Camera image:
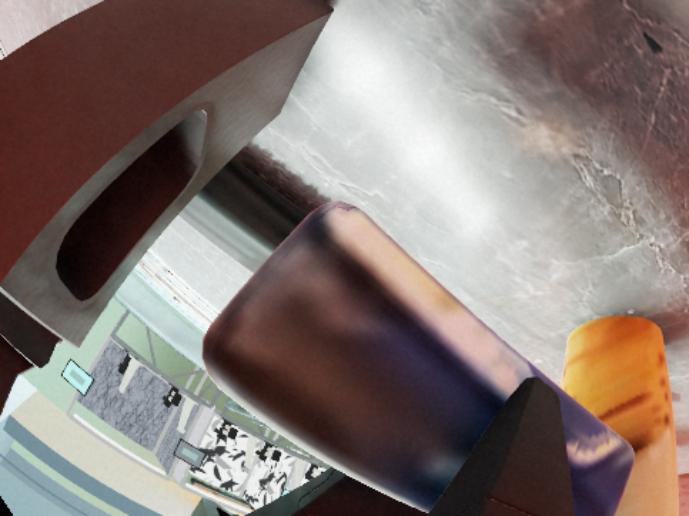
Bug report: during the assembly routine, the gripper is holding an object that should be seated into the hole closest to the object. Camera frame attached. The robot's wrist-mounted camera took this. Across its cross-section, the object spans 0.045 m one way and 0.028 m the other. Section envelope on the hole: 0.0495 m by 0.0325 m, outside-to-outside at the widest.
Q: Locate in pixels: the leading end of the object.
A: (258, 270)

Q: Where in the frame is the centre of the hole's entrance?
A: (137, 205)

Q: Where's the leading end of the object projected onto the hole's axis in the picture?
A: (246, 292)

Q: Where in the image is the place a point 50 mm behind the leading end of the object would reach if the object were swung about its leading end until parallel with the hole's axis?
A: (451, 384)

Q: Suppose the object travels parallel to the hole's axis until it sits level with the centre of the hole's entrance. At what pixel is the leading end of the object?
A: (141, 176)

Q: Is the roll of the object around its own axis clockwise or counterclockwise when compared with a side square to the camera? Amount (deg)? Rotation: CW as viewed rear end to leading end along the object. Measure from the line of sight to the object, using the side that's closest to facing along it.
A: Clockwise, 10°

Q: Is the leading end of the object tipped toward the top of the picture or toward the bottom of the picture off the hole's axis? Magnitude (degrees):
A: Up, 9°

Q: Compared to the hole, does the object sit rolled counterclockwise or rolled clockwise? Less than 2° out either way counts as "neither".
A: Counterclockwise

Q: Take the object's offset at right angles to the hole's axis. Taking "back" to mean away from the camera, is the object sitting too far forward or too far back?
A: too far forward
